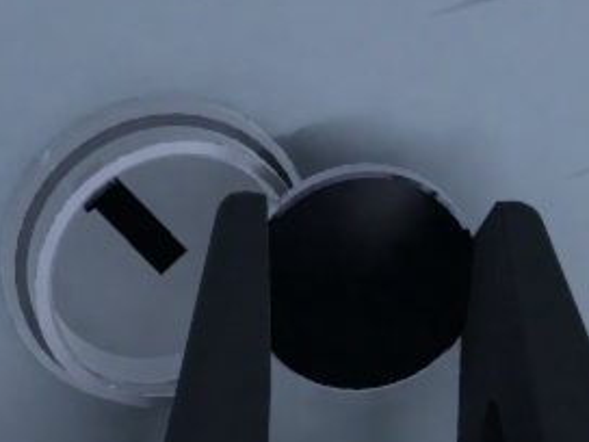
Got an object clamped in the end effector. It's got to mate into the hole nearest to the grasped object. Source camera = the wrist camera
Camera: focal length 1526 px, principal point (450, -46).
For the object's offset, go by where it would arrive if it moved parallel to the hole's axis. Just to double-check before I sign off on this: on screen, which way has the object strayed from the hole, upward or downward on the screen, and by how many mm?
Upward, 4 mm
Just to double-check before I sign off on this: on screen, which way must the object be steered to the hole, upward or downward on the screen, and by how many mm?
Downward, 4 mm
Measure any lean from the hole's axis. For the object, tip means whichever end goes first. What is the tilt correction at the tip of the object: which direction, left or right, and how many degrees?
Left, 12.3°
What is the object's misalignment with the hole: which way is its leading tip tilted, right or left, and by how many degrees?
Right, 12.3 degrees
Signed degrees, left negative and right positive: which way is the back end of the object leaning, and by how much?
-12.3°
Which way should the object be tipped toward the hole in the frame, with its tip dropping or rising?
dropping
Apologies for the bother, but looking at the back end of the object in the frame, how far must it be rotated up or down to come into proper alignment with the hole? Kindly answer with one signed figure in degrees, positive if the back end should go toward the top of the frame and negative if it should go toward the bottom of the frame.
+2.7°
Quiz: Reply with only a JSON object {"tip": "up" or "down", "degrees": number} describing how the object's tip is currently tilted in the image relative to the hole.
{"tip": "up", "degrees": 2.7}
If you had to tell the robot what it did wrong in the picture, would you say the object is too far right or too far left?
I'd say it's too far right.
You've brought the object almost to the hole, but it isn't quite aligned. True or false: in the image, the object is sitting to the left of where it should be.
False
